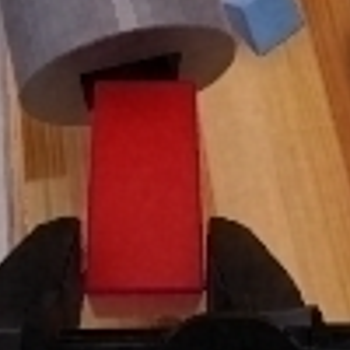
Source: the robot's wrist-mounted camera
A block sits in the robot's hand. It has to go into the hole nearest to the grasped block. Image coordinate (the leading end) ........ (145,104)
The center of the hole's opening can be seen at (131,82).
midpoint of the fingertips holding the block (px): (144,252)
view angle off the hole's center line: 68°
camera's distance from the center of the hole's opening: 19.2 cm
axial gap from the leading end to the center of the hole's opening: 6.9 mm
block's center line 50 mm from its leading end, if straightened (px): (191,265)
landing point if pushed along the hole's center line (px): (140,84)
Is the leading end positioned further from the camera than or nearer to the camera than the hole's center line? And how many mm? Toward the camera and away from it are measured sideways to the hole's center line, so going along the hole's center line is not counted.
Can't tell exactly from this view: somewhere between 2.0 mm nearer and 10.0 mm further. I'd look again from closer, or from another side.
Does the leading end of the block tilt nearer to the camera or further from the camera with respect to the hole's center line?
further
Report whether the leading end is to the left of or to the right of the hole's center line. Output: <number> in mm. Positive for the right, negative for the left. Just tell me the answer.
+2.3
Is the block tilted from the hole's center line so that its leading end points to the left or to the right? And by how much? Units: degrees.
right, 14°
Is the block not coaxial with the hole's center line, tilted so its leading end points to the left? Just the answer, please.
no
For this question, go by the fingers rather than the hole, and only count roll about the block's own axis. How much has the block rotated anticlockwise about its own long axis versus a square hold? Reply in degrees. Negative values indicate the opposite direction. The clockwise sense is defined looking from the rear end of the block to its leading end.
0
